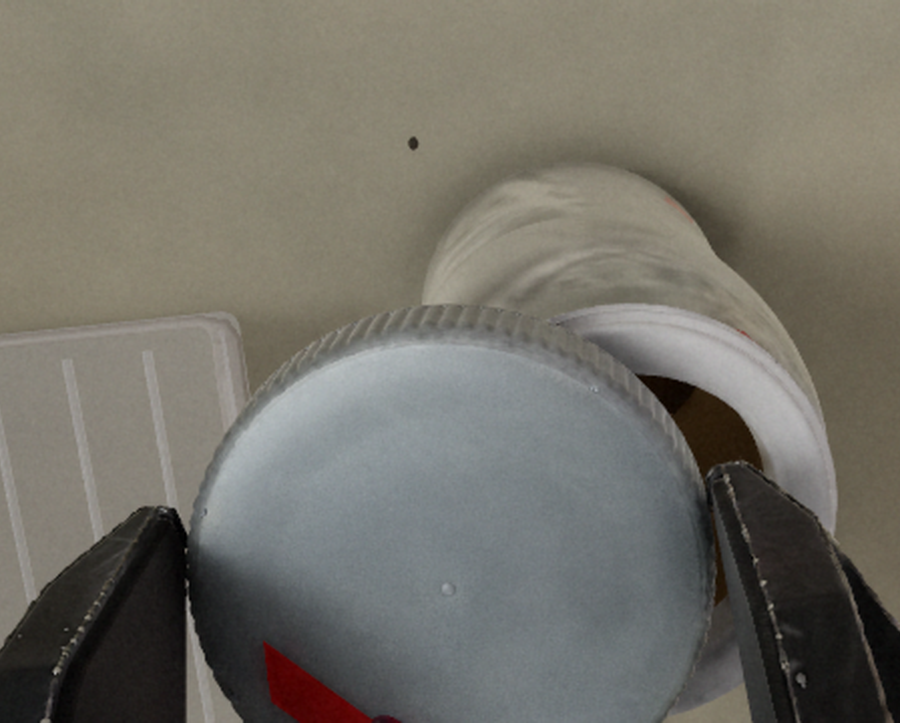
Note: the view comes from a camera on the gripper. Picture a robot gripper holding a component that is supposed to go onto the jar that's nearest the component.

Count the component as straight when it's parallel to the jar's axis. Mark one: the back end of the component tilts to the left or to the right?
left
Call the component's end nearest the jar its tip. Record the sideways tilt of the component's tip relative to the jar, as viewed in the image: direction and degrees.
Right, 4°
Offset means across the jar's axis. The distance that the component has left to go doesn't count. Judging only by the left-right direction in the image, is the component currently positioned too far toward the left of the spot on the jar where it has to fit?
Yes
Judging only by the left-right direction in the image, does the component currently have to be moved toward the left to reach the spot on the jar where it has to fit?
No
